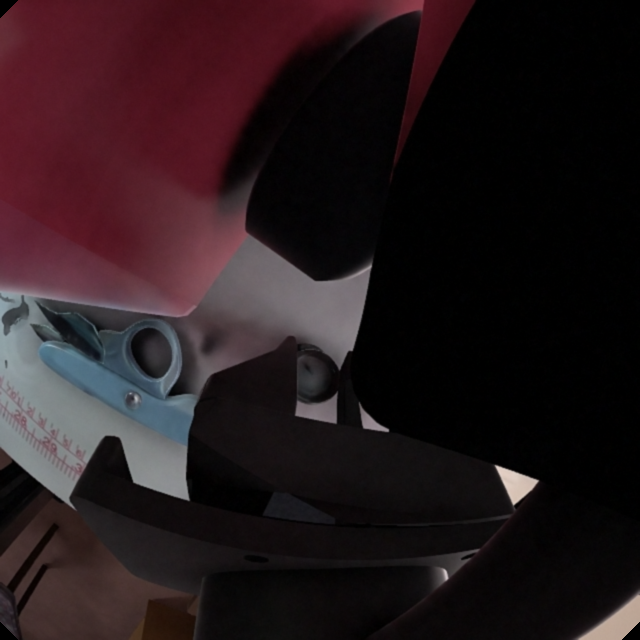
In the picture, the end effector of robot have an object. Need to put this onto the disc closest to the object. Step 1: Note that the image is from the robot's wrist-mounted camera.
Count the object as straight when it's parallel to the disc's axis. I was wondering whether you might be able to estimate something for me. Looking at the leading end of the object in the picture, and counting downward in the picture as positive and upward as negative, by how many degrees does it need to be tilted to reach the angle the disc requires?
-28°
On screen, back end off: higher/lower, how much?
Higher, 28°
